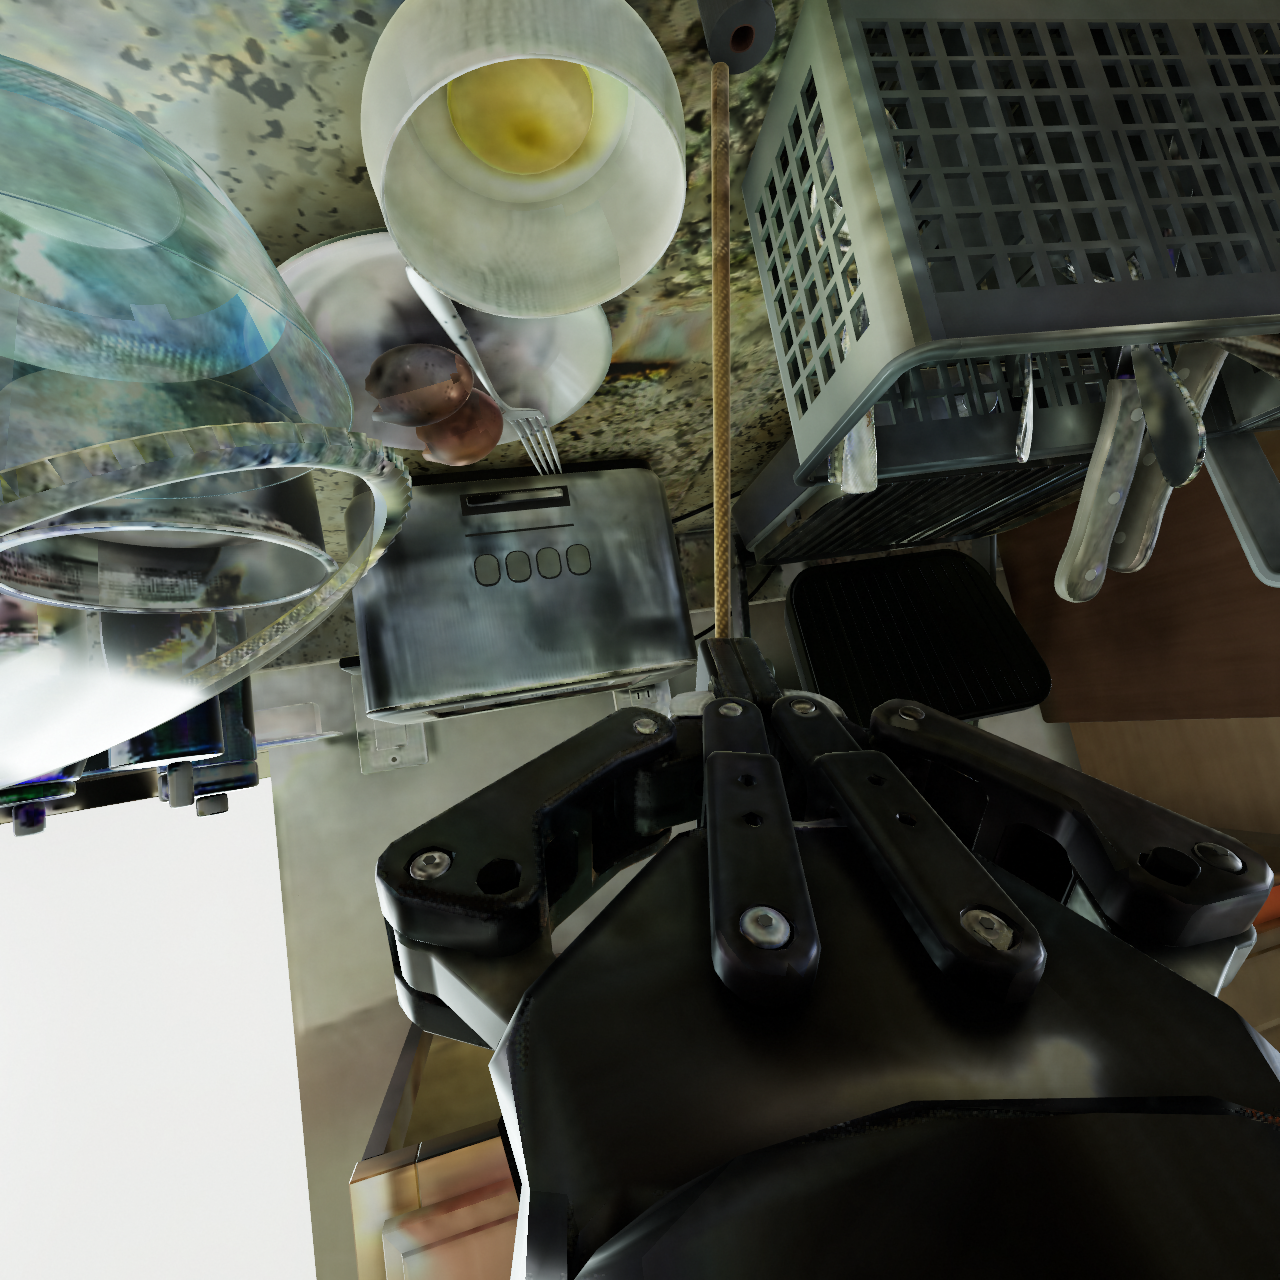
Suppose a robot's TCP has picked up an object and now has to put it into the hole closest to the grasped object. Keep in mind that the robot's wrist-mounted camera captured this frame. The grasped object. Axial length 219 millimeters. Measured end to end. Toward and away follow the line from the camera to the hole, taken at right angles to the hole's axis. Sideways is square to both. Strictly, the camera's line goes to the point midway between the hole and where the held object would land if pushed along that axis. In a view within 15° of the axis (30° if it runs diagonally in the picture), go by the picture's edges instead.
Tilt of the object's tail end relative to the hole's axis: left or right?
left
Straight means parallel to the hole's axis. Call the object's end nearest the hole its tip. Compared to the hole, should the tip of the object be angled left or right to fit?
Left.
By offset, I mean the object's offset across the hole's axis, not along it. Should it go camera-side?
No.
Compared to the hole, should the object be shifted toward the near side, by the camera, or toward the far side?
Toward the far side, 4 mm.
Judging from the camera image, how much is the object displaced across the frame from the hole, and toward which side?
8 mm toward the left
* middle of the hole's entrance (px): (742, 38)
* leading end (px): (720, 68)
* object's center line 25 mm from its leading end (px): (720, 146)
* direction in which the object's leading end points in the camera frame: [0.00, -1.00, 0.07]
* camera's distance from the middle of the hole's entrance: 26.5 cm
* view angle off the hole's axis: 41°
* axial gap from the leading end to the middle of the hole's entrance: 10 mm
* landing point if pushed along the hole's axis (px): (713, 41)
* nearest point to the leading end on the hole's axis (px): (748, 66)
